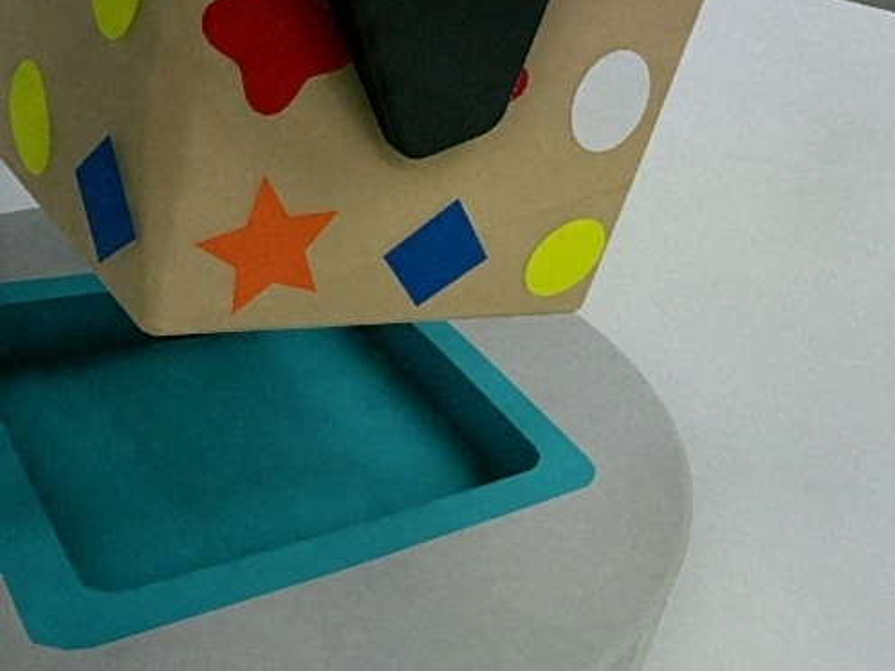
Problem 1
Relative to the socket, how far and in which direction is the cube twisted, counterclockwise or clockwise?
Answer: It's twisted 3° counterclockwise.

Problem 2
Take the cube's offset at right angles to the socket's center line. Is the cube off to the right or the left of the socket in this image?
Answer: The right

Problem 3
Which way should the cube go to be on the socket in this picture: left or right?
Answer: left

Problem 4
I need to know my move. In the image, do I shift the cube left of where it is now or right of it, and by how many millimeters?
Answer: Left of it, 1 mm

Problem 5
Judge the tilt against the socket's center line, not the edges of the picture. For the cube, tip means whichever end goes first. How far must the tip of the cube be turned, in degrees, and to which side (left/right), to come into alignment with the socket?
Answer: 8 degrees, right

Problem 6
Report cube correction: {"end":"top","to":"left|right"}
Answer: {"end":"top","to":"left"}

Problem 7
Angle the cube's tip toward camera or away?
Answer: away

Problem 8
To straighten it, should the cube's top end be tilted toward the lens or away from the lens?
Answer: Toward the lens, 4 degrees.

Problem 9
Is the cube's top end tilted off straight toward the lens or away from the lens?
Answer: Away from the lens, 4 degrees.
